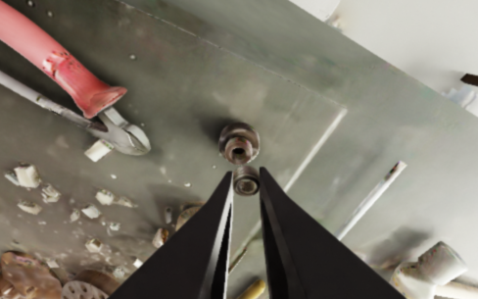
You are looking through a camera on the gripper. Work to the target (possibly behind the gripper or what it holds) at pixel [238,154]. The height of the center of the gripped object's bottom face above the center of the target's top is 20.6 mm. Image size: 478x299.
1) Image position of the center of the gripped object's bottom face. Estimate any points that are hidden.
(246, 175)

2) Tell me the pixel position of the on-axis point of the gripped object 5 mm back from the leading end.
(246, 181)

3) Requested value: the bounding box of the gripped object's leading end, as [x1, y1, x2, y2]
[232, 164, 259, 185]

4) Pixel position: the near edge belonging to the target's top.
(238, 142)

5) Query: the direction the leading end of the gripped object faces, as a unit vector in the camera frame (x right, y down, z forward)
[0.02, -0.41, 0.91]

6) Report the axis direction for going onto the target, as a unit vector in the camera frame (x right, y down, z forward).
[0.03, -0.39, 0.92]

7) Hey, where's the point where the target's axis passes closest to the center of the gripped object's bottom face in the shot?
(237, 175)

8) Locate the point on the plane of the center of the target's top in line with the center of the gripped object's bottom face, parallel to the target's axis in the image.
(245, 154)

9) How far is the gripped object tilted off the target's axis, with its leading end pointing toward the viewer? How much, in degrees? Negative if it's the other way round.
1
